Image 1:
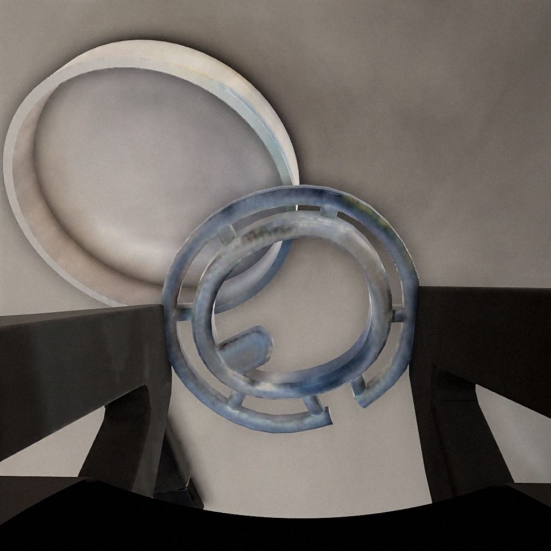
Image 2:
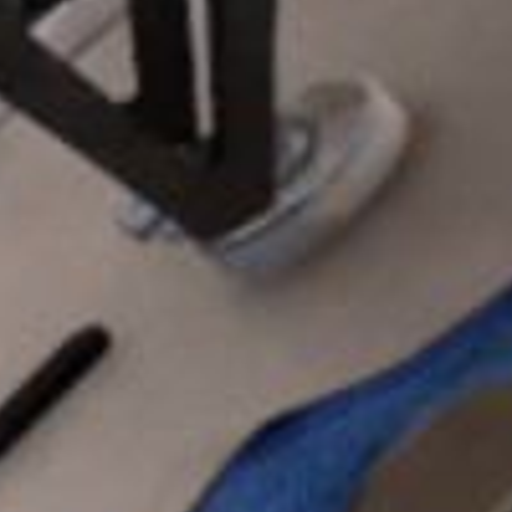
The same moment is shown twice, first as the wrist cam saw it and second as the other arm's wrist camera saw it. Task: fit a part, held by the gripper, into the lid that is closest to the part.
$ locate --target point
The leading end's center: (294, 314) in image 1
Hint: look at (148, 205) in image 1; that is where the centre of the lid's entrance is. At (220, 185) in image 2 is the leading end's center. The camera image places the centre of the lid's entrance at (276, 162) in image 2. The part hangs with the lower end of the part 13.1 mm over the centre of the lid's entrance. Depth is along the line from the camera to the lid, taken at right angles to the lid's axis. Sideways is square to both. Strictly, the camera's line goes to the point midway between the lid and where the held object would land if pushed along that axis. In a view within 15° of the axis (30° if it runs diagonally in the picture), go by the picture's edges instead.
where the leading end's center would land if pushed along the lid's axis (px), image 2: (267, 231)
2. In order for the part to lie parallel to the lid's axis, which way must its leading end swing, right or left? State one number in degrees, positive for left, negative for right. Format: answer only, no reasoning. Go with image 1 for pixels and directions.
0
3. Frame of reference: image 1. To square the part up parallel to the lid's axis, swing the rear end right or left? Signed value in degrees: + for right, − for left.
0
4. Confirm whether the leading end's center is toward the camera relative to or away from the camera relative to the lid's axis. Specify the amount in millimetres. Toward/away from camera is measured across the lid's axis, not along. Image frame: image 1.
away, 1.1 mm
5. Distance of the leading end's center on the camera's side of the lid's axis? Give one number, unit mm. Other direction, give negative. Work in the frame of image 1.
-1.1
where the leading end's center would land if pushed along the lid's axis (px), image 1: (302, 264)
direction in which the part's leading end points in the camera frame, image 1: [0.03, -0.38, 0.92]
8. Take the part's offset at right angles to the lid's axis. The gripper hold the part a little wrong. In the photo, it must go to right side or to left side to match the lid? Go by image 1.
Left side
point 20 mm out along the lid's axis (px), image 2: (206, 94)
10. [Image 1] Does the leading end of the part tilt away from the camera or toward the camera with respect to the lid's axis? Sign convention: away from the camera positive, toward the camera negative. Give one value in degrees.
15
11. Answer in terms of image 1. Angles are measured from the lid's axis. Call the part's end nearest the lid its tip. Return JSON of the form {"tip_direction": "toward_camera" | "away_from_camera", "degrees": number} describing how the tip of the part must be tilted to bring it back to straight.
{"tip_direction": "toward_camera", "degrees": 15}
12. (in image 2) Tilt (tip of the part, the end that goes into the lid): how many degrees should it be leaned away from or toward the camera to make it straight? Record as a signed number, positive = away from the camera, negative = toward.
-6°
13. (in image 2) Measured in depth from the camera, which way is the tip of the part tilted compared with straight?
Away from the camera
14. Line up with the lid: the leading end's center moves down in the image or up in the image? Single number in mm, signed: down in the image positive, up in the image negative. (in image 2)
-10.3
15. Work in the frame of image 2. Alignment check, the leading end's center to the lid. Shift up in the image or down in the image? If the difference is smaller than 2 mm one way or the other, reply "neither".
up
